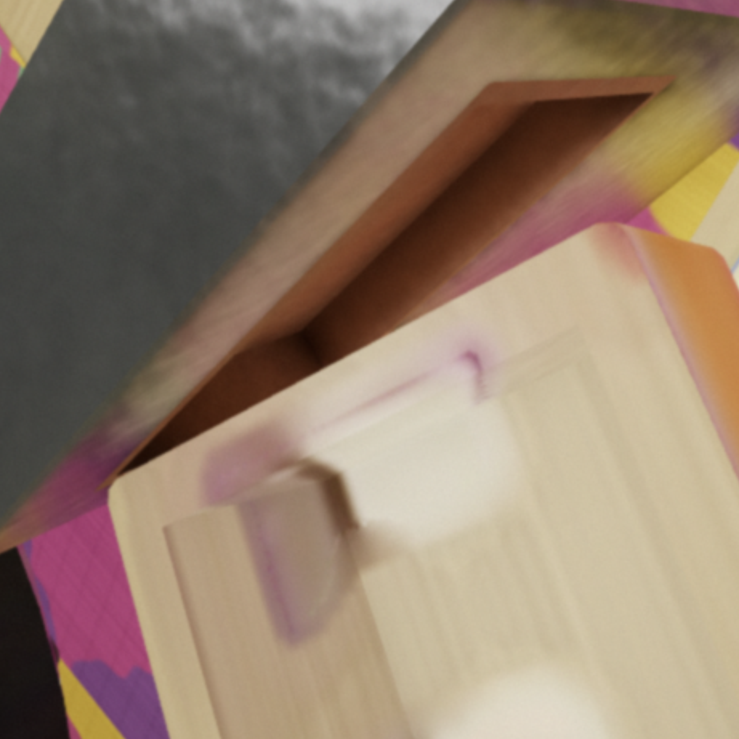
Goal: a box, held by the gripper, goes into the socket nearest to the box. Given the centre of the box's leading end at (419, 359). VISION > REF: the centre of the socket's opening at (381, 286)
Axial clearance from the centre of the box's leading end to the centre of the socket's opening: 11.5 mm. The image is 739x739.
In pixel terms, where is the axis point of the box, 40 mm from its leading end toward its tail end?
(536, 674)

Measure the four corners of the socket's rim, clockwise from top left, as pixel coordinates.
(478, 105), (655, 92), (331, 381), (114, 477)

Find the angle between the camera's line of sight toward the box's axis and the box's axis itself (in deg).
79.9 degrees

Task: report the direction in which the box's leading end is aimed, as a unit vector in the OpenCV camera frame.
[-0.37, -0.89, 0.25]

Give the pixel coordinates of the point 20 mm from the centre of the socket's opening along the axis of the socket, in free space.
(463, 411)

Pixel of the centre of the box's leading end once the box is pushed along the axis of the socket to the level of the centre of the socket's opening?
(372, 286)

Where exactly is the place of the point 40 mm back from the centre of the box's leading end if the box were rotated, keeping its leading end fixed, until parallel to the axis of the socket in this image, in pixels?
(599, 633)

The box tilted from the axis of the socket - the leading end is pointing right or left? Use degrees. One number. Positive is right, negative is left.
+12.6

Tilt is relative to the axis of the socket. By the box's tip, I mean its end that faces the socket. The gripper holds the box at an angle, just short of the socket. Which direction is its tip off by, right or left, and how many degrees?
Right, 12.6 degrees

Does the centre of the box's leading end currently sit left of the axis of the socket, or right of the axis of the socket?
Left

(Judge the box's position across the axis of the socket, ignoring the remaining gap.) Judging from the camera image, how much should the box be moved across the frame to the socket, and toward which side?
1.0 mm toward the right

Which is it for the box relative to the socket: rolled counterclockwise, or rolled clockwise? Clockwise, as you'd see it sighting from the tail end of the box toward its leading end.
Clockwise

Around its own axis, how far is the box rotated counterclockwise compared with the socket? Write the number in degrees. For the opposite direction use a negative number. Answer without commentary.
-11.3

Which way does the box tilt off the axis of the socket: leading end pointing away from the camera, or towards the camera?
Away

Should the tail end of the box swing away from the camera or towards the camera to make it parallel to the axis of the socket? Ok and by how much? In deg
Away, 2.8 degrees

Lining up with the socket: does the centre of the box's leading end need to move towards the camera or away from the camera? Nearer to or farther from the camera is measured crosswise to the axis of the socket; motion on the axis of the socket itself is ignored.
Away

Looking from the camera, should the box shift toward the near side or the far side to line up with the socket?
Far side

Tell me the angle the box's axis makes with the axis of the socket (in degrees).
12.9 degrees
